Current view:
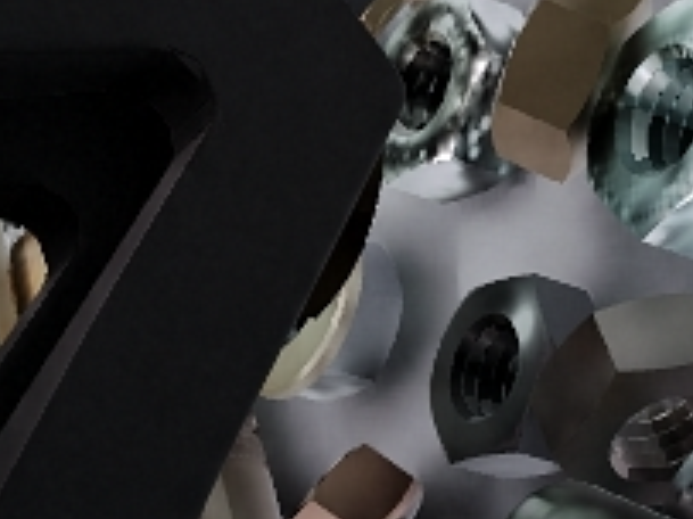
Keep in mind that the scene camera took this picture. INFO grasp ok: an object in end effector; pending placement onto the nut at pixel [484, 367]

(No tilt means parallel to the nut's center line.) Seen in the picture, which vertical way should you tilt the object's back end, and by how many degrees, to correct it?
Up, 4°
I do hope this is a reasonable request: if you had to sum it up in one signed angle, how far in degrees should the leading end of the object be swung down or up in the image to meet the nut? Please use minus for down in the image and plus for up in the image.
-4°
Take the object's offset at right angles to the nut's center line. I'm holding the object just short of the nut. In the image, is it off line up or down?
up
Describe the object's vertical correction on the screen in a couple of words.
Move it down
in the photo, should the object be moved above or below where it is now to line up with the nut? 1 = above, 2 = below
2
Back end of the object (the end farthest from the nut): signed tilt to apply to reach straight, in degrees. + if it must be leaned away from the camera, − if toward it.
-6°
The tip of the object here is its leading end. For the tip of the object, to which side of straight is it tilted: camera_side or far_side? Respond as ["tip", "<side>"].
["tip", "camera_side"]
